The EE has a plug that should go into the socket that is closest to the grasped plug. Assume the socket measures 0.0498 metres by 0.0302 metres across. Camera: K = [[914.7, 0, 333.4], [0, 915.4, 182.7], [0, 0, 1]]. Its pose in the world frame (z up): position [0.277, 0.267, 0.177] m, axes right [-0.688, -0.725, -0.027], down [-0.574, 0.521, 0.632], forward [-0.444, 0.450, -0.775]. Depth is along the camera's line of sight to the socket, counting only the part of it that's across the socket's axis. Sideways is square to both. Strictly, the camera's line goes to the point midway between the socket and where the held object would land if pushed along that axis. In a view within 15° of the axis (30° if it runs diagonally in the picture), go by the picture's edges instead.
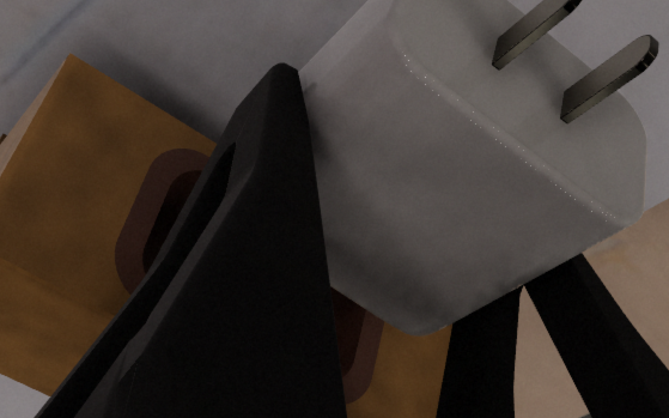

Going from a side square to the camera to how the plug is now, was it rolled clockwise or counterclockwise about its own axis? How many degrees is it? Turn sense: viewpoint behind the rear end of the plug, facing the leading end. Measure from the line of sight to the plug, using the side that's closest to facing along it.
25° counterclockwise
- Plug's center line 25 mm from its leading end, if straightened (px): [433, 173]
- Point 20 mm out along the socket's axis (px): [321, 242]
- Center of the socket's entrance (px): [264, 276]
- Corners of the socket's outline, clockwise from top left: [183, 154], [375, 270], [345, 397], [129, 282]
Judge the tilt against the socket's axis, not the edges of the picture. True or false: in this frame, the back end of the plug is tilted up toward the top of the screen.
True
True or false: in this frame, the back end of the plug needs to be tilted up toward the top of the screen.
False
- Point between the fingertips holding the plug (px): [395, 149]
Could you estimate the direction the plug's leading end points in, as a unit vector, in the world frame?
[-0.19, 0.95, -0.24]
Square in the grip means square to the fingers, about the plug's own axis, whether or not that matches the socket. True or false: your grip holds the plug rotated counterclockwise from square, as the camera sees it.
False
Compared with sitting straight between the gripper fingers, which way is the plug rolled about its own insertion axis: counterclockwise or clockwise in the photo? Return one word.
clockwise
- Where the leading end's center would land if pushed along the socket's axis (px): [263, 273]
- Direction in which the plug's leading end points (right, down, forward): [-0.55, 0.46, 0.70]
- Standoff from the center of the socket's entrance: 26.8 mm
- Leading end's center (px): [341, 227]
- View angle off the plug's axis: 45°
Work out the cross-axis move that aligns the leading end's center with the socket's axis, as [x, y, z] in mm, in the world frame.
[-0.3, 0.1, 0.4]
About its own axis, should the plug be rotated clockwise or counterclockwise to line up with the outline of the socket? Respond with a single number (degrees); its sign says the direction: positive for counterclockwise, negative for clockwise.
6
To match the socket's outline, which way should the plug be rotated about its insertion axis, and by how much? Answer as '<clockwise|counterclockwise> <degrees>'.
counterclockwise 6
